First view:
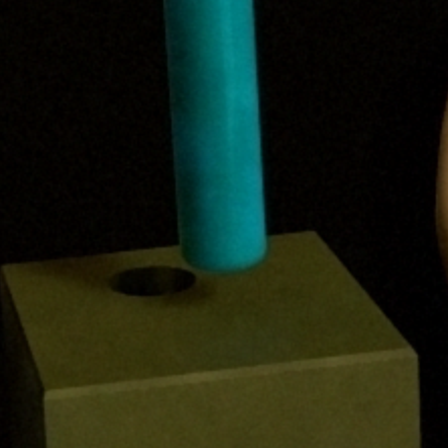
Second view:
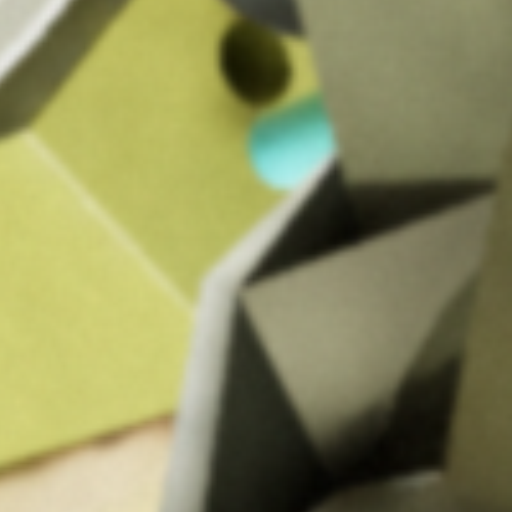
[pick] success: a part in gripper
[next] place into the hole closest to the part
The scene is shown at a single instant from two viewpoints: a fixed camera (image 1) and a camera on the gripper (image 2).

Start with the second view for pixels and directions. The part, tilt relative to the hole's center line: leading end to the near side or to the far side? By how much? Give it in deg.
1° to the far side

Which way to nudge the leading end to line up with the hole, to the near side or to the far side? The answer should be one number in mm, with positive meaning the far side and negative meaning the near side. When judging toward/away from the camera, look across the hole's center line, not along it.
+4.6

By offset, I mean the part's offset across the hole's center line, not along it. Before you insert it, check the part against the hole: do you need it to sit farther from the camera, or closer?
Farther
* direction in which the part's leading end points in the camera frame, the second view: [-0.61, 0.30, 0.73]
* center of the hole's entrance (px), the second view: (255, 62)
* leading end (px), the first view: (223, 261)
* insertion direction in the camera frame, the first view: [0.06, 0.97, 0.24]
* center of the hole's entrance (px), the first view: (151, 280)
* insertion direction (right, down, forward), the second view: [-0.63, 0.31, 0.72]
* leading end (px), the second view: (276, 151)
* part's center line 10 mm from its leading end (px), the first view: (216, 147)
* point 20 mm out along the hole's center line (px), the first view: (138, 57)
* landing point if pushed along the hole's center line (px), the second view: (250, 161)
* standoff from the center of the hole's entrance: 3.6 mm
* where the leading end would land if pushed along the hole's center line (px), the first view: (225, 303)
